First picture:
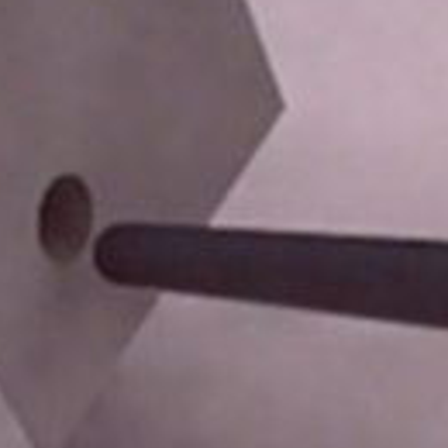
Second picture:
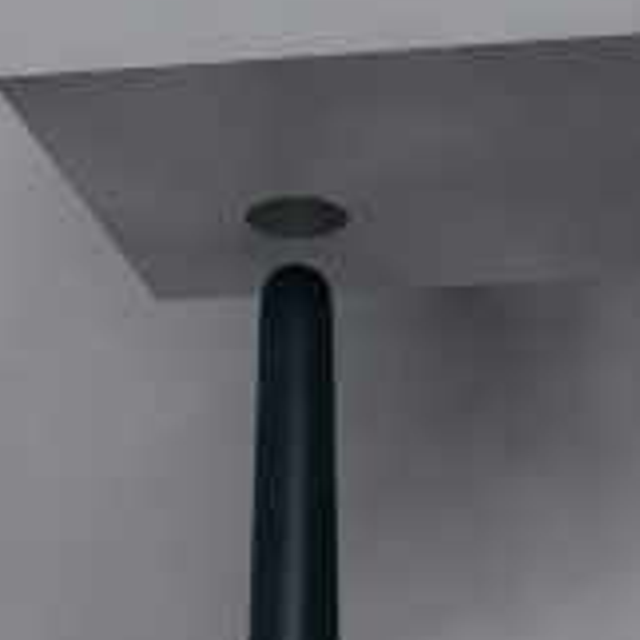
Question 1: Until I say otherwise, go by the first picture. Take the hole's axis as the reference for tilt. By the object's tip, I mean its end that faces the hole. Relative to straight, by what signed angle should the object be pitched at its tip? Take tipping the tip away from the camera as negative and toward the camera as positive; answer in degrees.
+2°

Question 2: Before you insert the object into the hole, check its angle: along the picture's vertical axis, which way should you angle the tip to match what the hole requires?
Up

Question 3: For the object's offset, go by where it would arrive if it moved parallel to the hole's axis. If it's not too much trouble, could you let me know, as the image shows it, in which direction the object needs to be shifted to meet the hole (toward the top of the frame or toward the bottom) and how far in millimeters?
Toward the top of the frame, 1.9 mm

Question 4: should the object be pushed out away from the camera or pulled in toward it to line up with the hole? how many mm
pulled in toward the camera, 1.5 mm
